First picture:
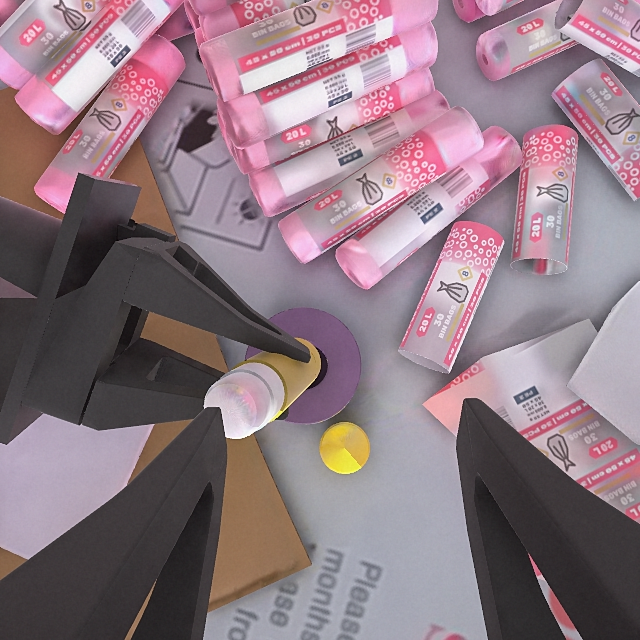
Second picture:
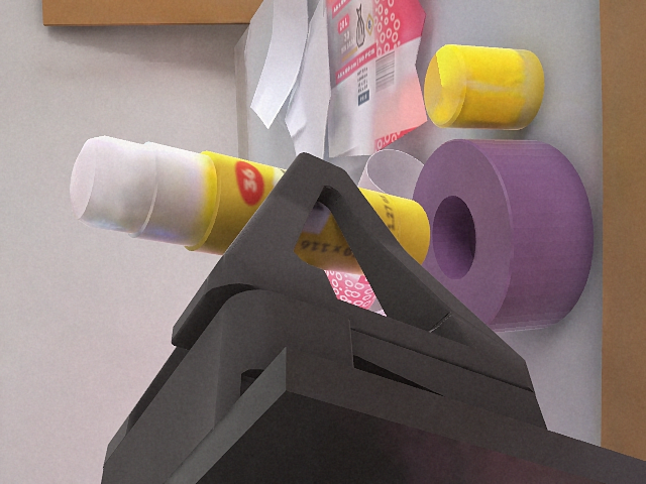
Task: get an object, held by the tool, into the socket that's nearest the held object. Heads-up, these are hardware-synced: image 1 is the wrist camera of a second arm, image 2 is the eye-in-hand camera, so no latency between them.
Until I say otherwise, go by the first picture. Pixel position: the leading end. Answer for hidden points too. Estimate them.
[296, 362]

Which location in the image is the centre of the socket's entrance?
[302, 364]

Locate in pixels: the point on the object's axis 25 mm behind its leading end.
[283, 371]

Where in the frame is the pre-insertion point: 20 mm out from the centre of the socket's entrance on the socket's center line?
[300, 360]

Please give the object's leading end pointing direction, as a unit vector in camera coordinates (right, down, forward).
[0.19, -0.09, 0.98]

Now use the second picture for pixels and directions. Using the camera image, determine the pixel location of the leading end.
[403, 240]

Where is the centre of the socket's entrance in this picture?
[452, 237]

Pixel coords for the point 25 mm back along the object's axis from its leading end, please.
[337, 227]

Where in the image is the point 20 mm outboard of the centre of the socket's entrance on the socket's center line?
[395, 240]

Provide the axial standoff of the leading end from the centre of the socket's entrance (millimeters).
18 mm

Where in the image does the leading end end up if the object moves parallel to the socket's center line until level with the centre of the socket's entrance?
[456, 237]

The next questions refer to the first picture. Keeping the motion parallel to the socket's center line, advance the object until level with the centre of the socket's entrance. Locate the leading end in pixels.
[299, 366]

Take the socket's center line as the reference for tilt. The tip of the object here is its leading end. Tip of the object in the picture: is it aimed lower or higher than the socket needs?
higher

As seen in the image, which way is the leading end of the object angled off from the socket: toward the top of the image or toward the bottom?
top

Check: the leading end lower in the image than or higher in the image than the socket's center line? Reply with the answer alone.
lower

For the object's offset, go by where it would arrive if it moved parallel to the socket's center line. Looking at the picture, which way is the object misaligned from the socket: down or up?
Down

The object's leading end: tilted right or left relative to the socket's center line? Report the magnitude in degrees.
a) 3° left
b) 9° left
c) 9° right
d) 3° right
c

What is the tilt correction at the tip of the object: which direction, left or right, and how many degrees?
Left, 9°

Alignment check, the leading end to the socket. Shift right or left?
right
